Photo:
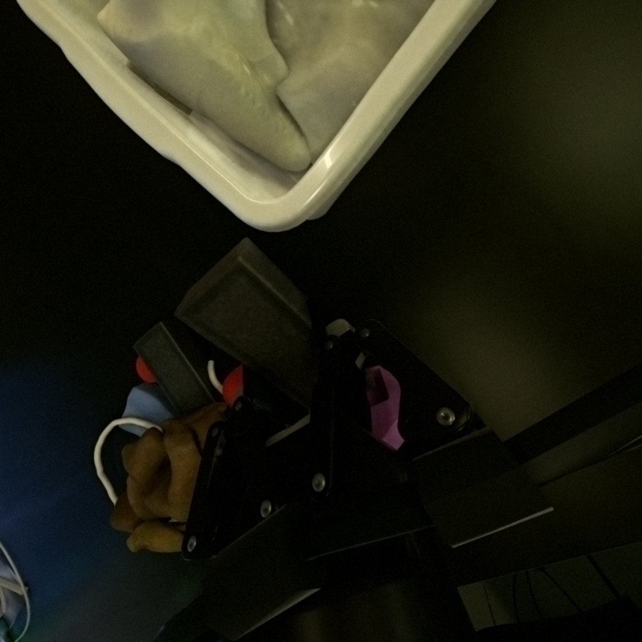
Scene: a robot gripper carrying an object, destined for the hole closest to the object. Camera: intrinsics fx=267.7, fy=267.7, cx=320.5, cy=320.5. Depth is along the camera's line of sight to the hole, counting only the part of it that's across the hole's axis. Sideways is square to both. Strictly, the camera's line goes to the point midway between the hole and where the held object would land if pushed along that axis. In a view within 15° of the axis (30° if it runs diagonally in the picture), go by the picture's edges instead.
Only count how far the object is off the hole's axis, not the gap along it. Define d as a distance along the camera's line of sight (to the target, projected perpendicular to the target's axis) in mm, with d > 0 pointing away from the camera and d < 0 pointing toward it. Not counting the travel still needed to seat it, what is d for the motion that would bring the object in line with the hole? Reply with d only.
-3
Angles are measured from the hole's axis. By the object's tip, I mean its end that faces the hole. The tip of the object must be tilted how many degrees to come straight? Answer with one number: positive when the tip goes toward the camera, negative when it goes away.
+2°
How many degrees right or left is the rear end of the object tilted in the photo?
5° left.
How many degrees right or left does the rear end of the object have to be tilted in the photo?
5° right.
